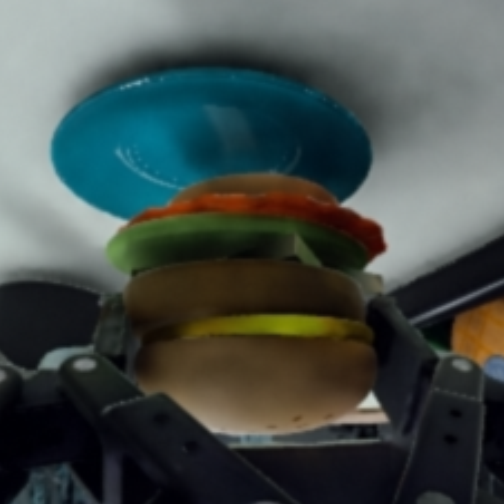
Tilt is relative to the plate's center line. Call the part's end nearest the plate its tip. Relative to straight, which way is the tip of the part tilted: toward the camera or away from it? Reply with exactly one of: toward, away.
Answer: toward
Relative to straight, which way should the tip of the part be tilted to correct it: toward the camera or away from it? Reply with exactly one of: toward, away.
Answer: away
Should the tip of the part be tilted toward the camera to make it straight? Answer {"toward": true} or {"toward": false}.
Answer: {"toward": false}
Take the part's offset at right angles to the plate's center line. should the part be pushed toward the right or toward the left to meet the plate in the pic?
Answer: toward the left
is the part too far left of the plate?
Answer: no
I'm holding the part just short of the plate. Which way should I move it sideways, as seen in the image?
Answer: Left.
